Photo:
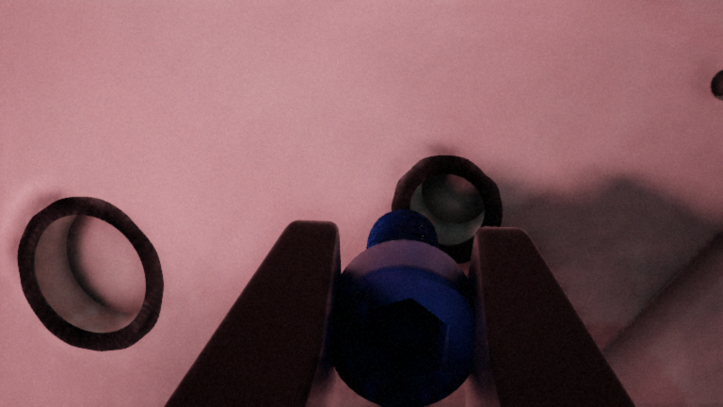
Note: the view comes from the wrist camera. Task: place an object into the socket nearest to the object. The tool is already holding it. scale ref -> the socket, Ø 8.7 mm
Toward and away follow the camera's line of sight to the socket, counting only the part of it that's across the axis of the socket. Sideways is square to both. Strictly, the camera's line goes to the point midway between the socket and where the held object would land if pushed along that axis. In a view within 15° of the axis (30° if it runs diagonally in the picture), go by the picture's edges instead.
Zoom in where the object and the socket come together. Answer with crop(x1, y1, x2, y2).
crop(250, 137, 520, 407)
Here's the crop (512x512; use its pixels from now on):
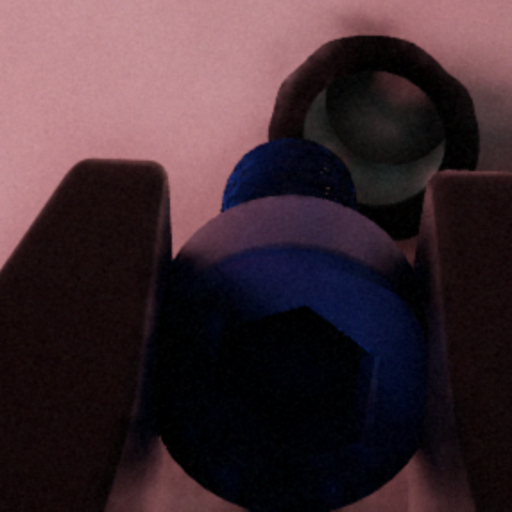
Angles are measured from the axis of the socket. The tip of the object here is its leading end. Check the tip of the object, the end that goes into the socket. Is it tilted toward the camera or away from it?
Away from it
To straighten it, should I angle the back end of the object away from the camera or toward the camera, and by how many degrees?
Away from the camera, 5 degrees
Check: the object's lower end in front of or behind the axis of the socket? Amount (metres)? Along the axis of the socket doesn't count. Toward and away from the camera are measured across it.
0.0049 m behind
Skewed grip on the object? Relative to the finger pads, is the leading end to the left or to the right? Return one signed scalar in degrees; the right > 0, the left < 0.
0
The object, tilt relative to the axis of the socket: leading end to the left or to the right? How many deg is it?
9 degrees left
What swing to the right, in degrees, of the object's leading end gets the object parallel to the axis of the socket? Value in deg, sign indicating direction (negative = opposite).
9
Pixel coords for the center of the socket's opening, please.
(372, 140)
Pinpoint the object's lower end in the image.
(290, 198)
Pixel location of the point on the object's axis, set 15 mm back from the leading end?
(290, 282)
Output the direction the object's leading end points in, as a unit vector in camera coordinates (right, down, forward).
[0.05, -0.24, 0.97]
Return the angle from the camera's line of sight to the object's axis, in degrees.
17
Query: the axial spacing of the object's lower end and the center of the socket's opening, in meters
0.0028
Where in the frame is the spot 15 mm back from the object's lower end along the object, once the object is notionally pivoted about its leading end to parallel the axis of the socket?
(240, 284)
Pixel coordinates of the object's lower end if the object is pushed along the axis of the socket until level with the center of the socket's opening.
(297, 185)
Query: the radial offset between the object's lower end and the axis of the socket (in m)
0.0056
